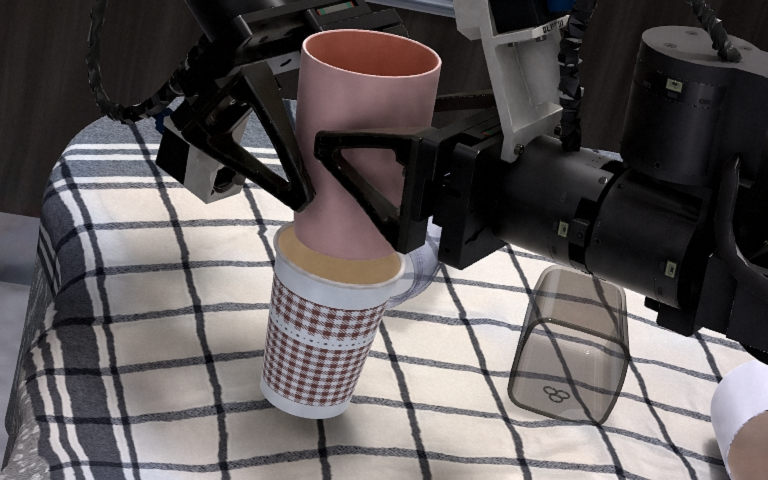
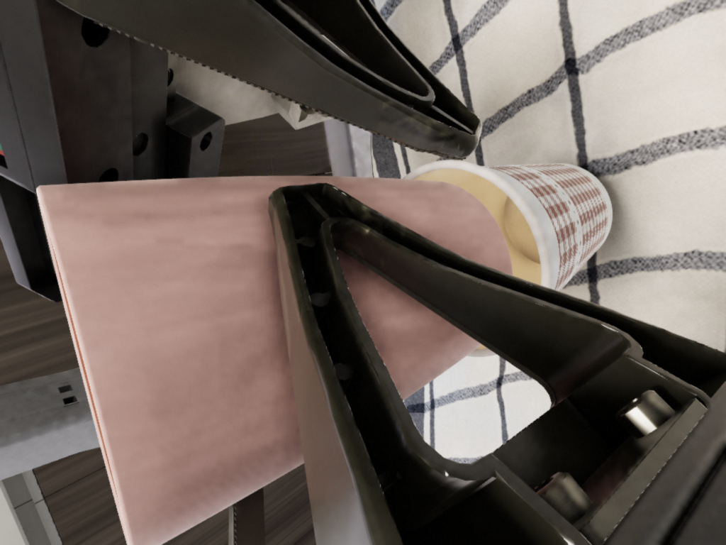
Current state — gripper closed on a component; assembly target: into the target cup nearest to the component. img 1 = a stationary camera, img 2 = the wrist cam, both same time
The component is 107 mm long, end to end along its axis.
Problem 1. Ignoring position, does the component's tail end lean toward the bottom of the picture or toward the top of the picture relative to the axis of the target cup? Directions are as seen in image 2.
Up

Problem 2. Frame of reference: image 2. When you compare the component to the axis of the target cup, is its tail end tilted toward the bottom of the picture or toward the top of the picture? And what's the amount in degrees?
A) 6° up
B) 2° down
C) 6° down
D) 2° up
A

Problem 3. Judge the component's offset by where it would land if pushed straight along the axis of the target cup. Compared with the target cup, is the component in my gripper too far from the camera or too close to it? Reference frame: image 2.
It's too close to the camera.

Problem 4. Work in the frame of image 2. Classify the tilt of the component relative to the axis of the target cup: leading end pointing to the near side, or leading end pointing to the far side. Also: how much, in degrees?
Near side, 3°

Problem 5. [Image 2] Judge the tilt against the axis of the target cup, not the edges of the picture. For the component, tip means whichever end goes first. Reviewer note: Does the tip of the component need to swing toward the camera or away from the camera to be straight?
The tip needs to swing 3° away from the camera.

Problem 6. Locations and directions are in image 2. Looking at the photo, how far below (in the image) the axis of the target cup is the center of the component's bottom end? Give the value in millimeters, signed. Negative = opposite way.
-0.1

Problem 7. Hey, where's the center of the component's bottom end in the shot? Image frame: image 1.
[347, 238]

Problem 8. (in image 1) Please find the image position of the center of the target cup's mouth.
[340, 250]

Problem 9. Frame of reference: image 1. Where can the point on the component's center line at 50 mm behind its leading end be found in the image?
[358, 153]

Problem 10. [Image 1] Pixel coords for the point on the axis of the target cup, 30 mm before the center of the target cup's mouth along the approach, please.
[352, 202]

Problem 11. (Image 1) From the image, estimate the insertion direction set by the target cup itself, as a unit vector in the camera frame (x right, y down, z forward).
[-0.22, 0.86, 0.46]

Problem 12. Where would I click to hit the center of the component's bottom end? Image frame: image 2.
[441, 266]

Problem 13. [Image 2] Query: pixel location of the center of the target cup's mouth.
[448, 264]

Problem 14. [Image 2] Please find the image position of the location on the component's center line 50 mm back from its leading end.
[320, 301]

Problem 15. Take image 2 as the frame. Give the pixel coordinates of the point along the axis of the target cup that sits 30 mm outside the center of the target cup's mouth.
[393, 288]

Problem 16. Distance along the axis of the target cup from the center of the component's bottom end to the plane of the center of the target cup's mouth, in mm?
7.5 mm

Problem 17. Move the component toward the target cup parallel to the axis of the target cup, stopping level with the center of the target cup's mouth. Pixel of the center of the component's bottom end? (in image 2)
[453, 261]

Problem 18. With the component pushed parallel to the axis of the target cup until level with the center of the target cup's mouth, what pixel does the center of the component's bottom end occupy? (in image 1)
[344, 250]

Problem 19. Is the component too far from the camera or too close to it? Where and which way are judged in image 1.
Too far from the camera, by 1.7 mm.
